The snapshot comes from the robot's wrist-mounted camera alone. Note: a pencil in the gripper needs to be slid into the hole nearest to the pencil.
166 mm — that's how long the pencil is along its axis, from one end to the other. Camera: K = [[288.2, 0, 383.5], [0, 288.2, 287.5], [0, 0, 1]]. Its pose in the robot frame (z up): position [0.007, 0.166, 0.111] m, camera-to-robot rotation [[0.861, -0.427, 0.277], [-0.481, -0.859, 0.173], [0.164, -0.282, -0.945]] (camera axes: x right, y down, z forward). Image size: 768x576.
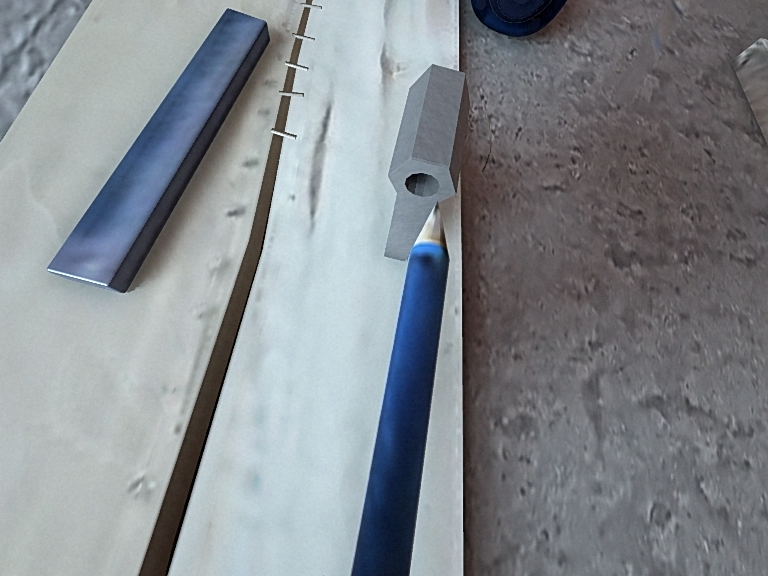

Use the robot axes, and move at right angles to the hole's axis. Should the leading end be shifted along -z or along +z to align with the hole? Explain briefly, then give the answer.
Move right ≈ -4.2 mm, along [0.74, -0.65, 0.20]
Move farther from the camera ≈ -2.6 mm, along [0.15, -0.13, -0.98]
z: -4.2 × 0.2 + -2.6 × -0.98 = 1.7 mm
Answer: +z
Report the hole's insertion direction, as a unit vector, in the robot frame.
[0.66, 0.75, 0.00]
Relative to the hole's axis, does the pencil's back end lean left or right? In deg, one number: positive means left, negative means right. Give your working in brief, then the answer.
Leading end at [437, 200]
50 mm back along its center line: [401, 436]
If it were straight, that would be at [396, 434]
The difference has a component of 4.3 px right
At about 5.75 px/mm, that's 4.3 / 5.75 = 0.7 mm
Its back end leans asin(0.7 / 50) = 1° that way, so its leading end points left
Answer: -1
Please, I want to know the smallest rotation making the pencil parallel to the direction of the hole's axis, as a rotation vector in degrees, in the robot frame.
[1, -1, -1]
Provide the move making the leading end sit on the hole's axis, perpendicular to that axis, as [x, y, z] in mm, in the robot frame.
[-3.5, 3.0, 1.7]
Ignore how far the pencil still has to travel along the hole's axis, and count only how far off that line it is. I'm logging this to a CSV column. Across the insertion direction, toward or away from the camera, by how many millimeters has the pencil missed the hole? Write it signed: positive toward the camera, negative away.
-2.6
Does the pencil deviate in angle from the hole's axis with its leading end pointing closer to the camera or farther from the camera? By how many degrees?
Farther, 1 degree
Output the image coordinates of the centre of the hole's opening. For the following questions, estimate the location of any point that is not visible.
[422, 185]
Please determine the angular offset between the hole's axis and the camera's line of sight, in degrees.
51 degrees
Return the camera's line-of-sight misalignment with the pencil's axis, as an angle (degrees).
52 degrees
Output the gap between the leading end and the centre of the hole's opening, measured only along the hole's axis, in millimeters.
1.4 mm
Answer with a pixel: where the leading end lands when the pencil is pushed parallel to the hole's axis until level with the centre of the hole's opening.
[438, 195]
